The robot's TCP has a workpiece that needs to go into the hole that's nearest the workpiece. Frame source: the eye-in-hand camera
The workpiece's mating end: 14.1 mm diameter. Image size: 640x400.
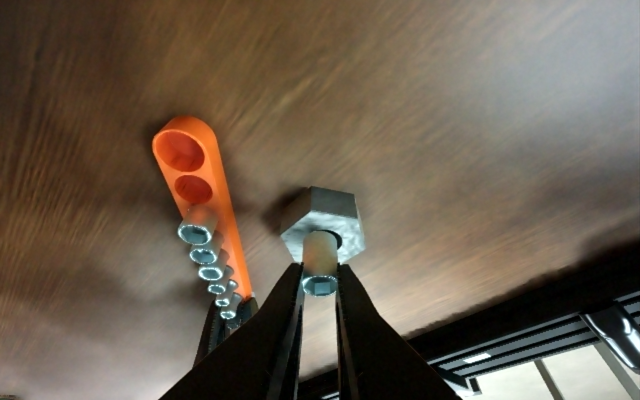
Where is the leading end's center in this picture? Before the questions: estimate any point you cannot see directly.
(319, 241)

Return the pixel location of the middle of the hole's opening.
(324, 242)

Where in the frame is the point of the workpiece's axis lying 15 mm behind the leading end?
(319, 272)

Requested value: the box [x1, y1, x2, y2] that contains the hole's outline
[305, 229, 342, 254]

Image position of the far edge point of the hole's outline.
(324, 254)

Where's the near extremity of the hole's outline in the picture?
(324, 229)

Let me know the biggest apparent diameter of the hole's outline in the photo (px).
37

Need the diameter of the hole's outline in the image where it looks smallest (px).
24

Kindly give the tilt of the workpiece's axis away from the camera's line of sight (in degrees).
48

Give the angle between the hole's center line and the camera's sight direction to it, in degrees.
49

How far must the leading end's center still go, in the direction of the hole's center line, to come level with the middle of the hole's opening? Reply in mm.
4.7 mm

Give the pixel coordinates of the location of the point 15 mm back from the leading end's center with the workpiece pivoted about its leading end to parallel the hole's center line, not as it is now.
(320, 272)

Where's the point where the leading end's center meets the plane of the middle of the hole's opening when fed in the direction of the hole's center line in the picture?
(319, 233)

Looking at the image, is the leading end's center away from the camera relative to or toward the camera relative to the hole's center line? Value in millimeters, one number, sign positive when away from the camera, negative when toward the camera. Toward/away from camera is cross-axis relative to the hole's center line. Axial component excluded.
-5.7

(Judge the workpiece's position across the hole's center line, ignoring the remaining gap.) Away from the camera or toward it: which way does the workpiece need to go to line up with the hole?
away

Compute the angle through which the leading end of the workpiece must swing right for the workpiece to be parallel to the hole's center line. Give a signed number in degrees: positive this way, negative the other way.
0
